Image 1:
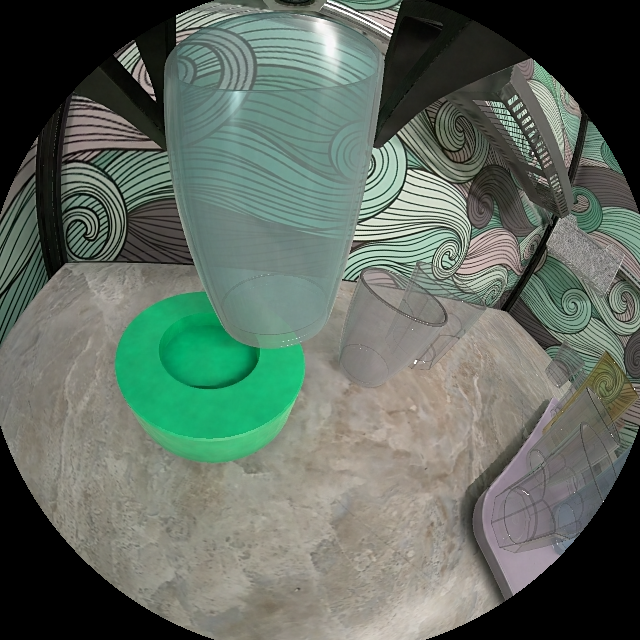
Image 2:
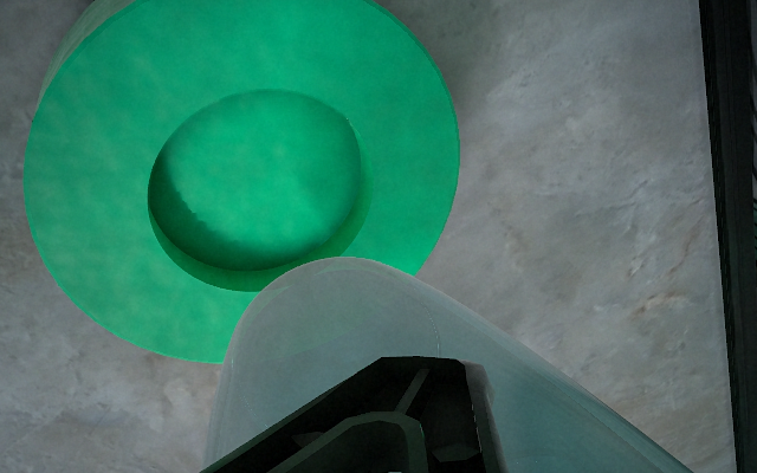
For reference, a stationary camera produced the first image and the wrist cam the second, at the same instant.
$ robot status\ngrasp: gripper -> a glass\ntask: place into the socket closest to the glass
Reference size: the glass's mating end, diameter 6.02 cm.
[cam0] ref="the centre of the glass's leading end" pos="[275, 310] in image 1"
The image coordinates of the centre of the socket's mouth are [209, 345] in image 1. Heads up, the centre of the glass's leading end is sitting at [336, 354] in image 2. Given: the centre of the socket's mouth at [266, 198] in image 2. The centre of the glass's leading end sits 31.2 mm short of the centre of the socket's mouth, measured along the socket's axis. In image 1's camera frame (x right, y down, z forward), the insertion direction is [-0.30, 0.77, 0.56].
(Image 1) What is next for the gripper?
Swing the glass's back end 15 degrees to the right, pivoting on its leading end. Shift the glass 34.3 mm to the left. Then slide it straight in.
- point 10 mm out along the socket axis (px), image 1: [209, 332]
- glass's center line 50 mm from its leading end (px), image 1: [270, 213]
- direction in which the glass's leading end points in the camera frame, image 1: [-0.06, 0.78, 0.63]
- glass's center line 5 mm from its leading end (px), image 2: [340, 363]
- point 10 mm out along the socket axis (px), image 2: [274, 215]
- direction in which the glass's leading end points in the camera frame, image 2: [-0.26, -0.29, 0.92]
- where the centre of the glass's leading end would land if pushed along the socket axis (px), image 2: [307, 288]
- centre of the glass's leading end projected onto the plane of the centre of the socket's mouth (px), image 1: [265, 351]

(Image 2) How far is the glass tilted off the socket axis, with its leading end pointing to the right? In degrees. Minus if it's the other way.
0
